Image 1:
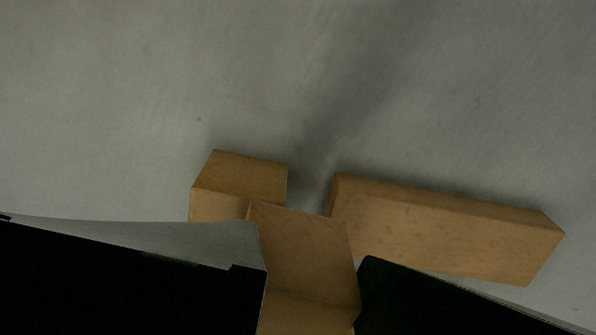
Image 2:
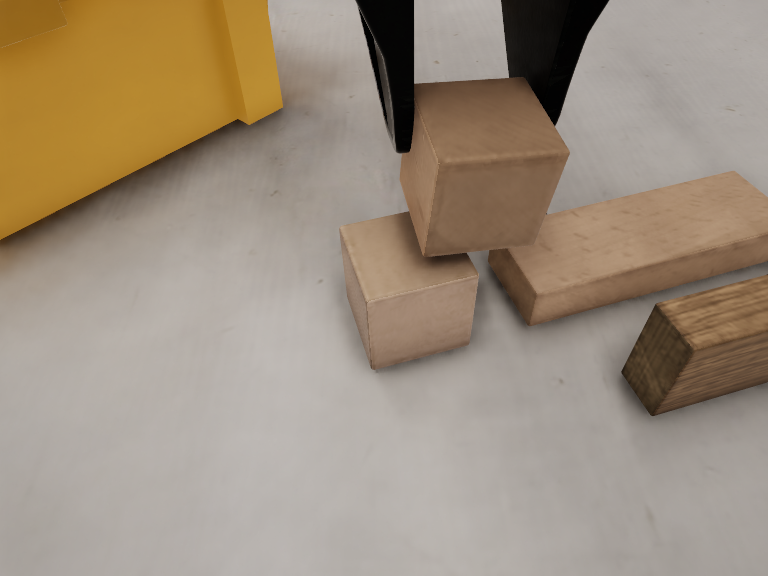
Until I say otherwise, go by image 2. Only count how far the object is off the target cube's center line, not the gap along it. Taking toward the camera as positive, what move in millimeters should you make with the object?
10.3 mm
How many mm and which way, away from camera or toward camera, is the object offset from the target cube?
10.3 mm away from the camera.
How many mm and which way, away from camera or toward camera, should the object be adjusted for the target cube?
10.3 mm toward the camera.
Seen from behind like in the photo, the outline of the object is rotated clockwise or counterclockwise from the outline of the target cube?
clockwise
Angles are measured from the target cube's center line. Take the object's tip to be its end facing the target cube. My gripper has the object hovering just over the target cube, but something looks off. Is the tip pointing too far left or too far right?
Too far left.
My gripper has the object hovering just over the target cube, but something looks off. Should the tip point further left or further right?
Further right.
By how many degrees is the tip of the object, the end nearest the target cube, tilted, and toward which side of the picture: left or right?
5° to the left
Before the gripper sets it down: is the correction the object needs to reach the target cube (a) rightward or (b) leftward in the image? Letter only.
b
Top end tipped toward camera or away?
toward
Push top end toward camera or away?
away
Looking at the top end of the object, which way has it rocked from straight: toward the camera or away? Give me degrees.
Toward the camera, 4°
